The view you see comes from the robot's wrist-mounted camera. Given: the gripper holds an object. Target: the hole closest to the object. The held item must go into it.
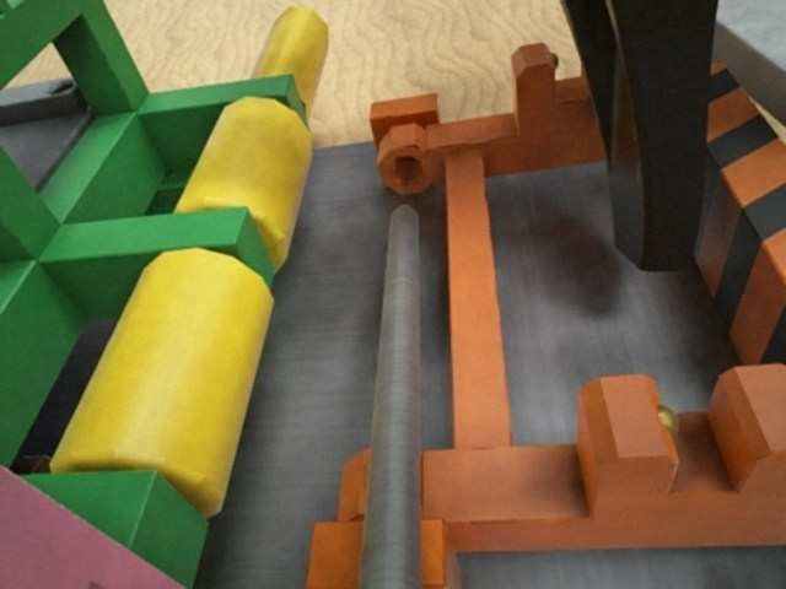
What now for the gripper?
Swing the object's tail end 15 degrees farther from the camera, pivoting on its leading end. Shift the object 3.6 mm closer to the camera. Then slide it straight in.
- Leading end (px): (405, 209)
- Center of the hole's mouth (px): (407, 171)
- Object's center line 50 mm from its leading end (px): (399, 350)
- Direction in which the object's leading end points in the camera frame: [0.03, -0.54, 0.84]
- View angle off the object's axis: 24 degrees
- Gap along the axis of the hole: 9.4 mm
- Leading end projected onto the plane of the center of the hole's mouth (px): (406, 183)
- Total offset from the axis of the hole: 3.6 mm
